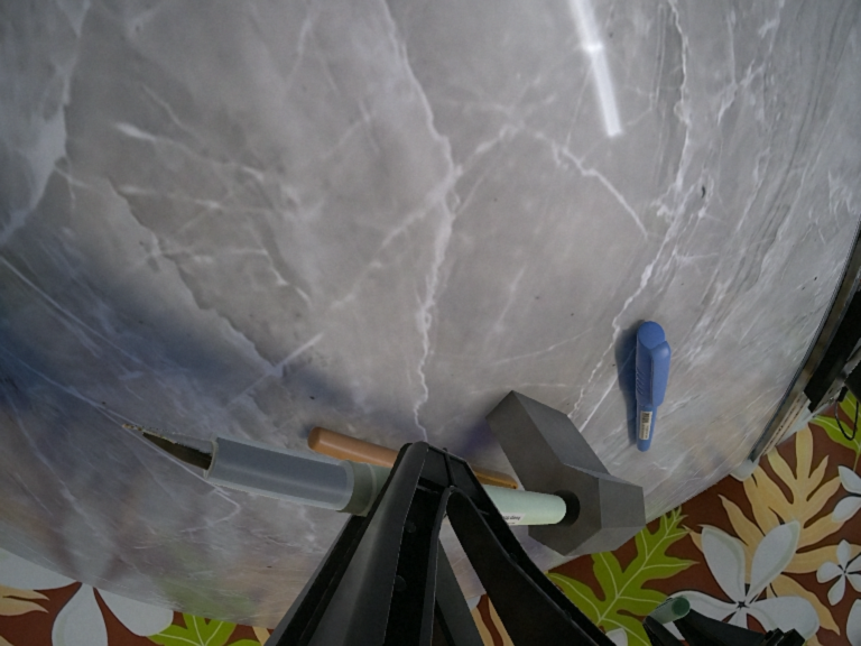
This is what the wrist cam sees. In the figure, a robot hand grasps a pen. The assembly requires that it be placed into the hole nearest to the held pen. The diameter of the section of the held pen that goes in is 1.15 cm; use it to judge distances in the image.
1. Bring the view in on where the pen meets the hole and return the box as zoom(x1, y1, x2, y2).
zoom(490, 440, 630, 580)
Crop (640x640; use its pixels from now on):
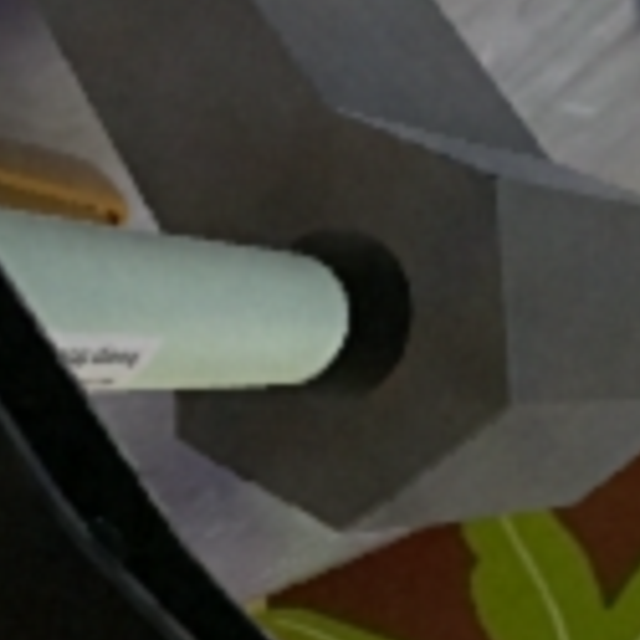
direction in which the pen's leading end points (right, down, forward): [0.75, 0.35, 0.56]
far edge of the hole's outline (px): [253, 310]
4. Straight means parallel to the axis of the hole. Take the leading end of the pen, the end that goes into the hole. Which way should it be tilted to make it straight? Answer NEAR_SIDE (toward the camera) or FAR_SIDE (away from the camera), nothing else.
FAR_SIDE
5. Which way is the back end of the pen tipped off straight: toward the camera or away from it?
The back end is tipped away from the camera.
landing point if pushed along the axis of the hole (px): [354, 323]
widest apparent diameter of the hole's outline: 180 px
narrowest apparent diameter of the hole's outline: 157 px
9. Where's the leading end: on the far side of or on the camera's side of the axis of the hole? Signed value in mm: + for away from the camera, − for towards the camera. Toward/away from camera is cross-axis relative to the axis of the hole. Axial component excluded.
-2.1
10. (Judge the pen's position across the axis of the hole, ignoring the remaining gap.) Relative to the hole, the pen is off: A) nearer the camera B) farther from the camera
A
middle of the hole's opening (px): [331, 316]
